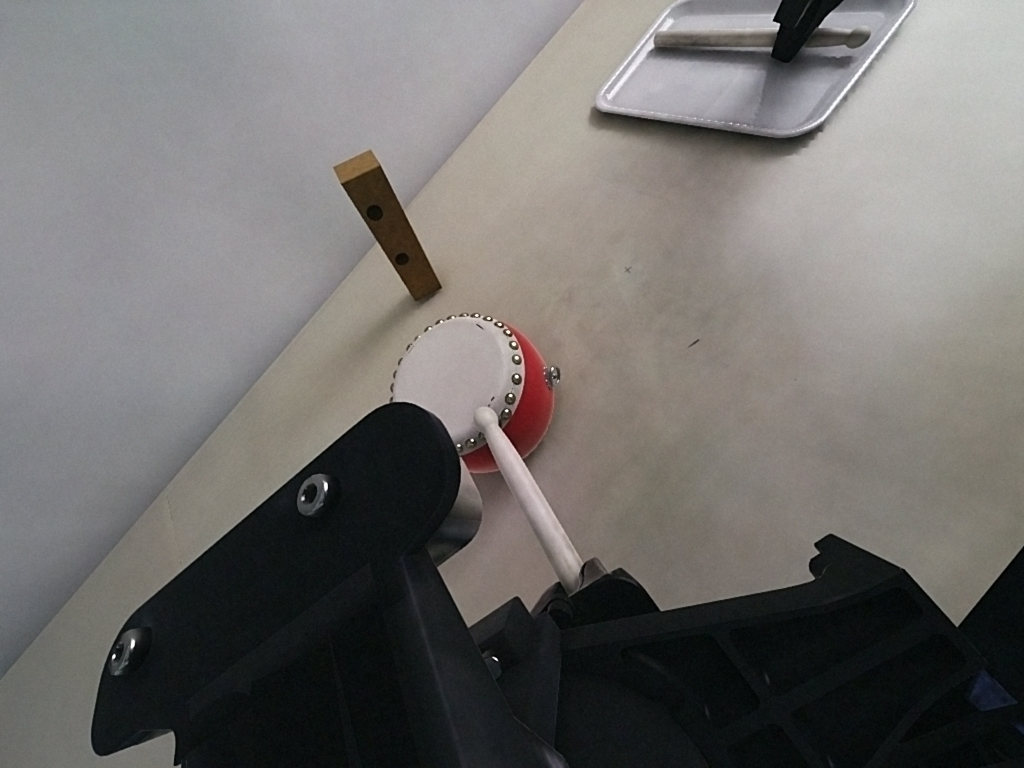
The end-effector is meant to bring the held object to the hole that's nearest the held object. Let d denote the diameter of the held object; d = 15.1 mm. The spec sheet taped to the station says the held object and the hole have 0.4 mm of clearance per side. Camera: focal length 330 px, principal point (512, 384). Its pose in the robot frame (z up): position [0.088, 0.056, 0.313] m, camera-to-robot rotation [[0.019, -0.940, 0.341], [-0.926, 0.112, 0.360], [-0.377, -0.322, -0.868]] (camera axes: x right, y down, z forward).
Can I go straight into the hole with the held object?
Yes. It's lined up and straight, so slide it straight in.

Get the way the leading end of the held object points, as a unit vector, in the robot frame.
[0.84, 0.54, -0.02]
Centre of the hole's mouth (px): (374, 213)
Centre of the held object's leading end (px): (479, 409)
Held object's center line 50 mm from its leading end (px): (516, 475)
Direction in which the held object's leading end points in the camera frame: [-0.48, -0.72, 0.50]
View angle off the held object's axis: 61°
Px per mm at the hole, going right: 1.0
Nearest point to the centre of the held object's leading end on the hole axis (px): (479, 409)
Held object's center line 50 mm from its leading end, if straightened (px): (515, 476)
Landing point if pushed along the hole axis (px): (374, 213)
